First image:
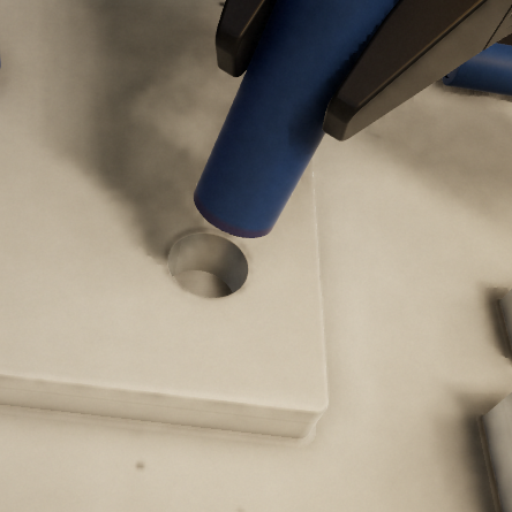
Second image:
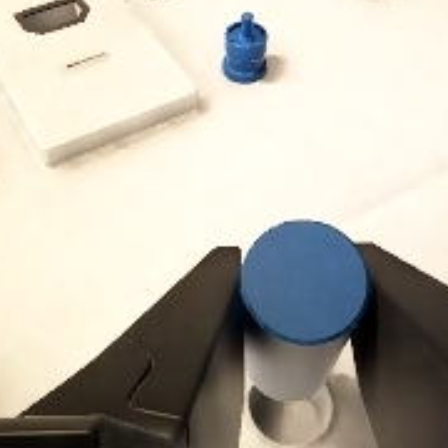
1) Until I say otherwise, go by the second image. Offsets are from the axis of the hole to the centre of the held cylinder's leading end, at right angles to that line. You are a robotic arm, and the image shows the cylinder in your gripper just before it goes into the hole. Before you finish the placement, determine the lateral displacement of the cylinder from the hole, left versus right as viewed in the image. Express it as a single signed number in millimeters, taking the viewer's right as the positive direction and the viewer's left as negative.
-2.4 mm
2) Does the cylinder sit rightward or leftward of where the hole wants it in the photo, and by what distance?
Leftward, 2.4 mm
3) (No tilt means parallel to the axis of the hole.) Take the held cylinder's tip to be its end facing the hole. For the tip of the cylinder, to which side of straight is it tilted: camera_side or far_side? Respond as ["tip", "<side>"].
["tip", "far_side"]
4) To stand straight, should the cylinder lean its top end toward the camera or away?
away
